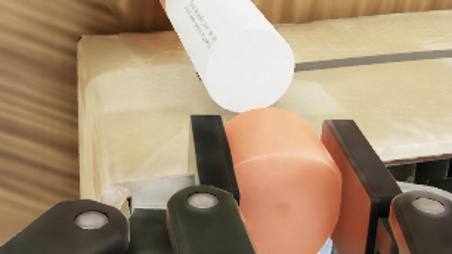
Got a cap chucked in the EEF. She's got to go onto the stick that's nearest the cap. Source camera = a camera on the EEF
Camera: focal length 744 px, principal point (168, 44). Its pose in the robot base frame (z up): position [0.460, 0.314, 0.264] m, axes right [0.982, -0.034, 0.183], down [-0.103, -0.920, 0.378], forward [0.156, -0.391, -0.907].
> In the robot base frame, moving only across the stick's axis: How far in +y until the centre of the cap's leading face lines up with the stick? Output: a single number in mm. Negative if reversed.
5
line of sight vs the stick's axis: 30°
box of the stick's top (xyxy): [204, 28, 294, 112]

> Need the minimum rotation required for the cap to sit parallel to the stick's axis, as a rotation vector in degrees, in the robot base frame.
[10, 10, 0]

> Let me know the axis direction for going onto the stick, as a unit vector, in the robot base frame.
[0.00, 0.00, -1.00]

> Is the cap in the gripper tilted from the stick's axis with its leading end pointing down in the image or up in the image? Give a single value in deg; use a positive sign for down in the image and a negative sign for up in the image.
9
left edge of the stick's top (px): (204, 75)

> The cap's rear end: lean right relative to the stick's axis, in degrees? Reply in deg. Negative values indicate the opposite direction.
-10

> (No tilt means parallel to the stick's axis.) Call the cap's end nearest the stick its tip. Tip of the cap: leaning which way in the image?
Right
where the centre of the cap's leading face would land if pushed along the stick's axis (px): (223, 90)
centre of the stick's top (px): (250, 71)
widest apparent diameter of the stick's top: 93 px
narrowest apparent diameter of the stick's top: 80 px
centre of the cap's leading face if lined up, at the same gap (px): (297, 140)
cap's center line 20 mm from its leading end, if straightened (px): (293, 212)
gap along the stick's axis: 39 mm

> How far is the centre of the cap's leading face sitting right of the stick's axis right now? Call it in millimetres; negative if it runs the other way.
-8
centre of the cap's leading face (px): (265, 163)
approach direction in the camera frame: [-0.18, -0.38, 0.91]

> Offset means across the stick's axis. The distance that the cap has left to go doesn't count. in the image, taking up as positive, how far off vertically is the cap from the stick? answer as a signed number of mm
-5 mm

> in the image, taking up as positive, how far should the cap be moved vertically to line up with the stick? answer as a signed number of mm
+5 mm
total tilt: 14°
